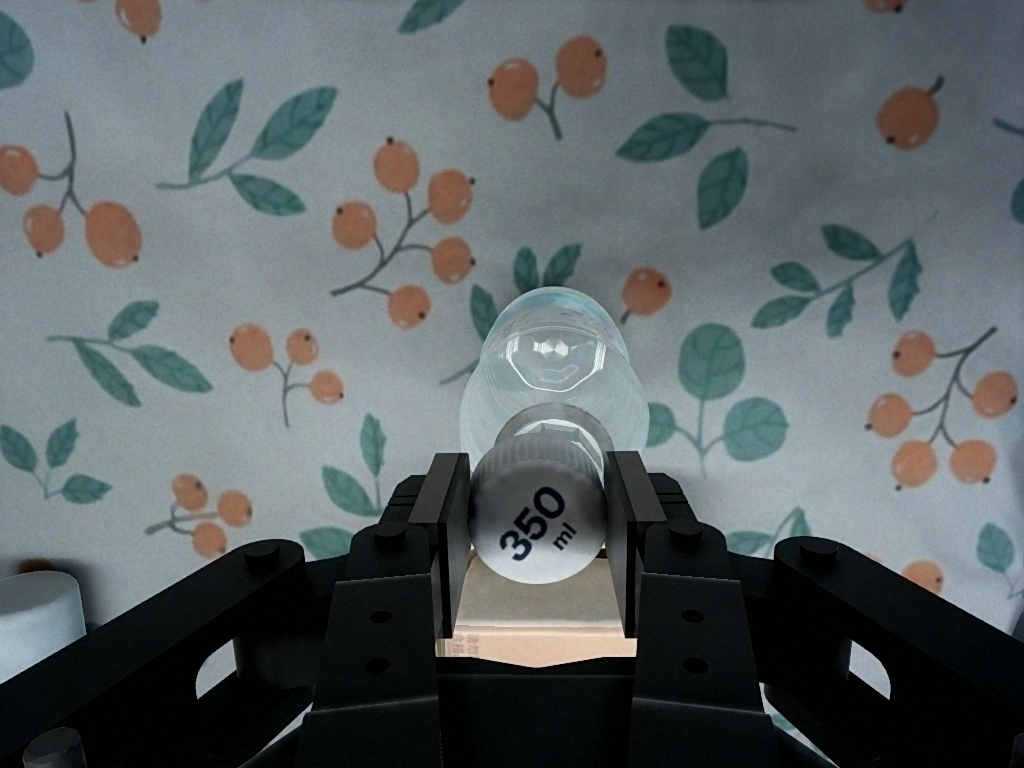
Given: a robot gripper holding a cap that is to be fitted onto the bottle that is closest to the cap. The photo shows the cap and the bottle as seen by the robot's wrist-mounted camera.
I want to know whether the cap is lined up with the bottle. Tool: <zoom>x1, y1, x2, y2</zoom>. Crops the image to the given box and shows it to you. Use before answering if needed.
<zoom>380, 320, 650, 590</zoom>
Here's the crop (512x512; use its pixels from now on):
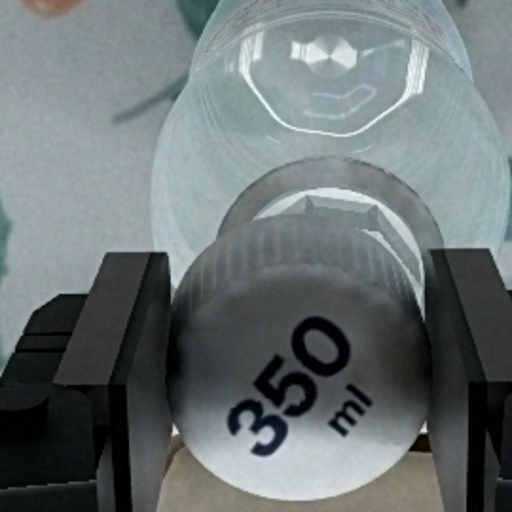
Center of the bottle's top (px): (328, 310)
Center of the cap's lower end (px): (294, 328)
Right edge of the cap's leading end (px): (419, 328)
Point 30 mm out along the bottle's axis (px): (328, 417)
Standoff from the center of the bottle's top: 13 mm
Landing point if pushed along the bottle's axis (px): (296, 287)

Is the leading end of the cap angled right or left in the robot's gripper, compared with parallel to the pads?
Left

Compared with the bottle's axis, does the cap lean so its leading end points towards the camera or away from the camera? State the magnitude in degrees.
4 degrees towards

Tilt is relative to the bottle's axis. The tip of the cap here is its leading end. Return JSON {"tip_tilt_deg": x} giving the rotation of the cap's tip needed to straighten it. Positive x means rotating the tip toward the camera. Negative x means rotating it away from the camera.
{"tip_tilt_deg": -4}

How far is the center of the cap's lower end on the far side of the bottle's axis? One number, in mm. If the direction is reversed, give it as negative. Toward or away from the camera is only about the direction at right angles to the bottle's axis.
-3

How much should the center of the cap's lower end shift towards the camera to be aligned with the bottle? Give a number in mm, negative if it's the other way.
-3
